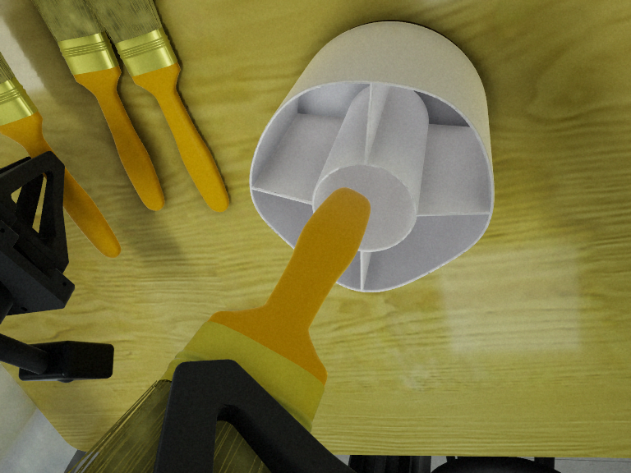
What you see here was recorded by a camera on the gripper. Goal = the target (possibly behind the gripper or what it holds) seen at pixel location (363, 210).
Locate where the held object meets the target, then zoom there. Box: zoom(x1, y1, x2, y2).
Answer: zoom(190, 30, 490, 330)
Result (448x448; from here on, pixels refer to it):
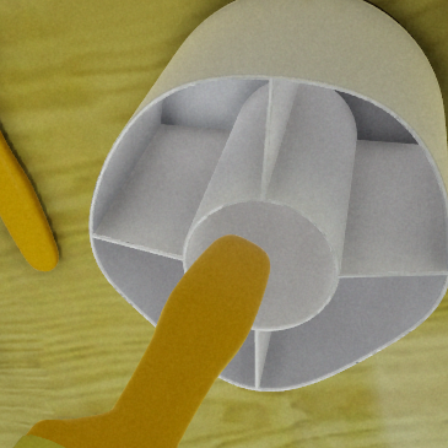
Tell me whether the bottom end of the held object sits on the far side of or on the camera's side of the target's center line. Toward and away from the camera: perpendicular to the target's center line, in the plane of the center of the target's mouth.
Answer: camera's side
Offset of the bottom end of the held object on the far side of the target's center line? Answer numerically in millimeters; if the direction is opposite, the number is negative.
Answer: -17.2
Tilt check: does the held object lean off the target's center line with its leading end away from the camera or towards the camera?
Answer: away
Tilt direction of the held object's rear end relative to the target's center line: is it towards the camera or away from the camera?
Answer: towards
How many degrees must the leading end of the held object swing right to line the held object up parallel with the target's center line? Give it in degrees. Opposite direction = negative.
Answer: -5
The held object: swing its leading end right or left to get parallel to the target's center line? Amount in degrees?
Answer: left, 5 degrees
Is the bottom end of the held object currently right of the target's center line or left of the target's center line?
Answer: left
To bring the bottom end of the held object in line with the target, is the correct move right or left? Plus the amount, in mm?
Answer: right, 5.3 mm
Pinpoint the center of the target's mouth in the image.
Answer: [259, 268]
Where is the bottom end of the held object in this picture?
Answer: [247, 247]
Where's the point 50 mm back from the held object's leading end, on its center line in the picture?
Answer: [203, 323]
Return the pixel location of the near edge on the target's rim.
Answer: [277, 205]
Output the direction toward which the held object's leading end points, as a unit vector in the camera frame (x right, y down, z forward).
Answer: [0.28, -0.44, 0.85]
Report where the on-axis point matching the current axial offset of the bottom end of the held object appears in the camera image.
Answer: [251, 296]
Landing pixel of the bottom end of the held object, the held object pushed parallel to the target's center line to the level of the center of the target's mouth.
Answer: [255, 220]
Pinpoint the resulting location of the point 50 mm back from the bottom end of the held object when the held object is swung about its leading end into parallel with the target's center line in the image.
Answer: [216, 349]
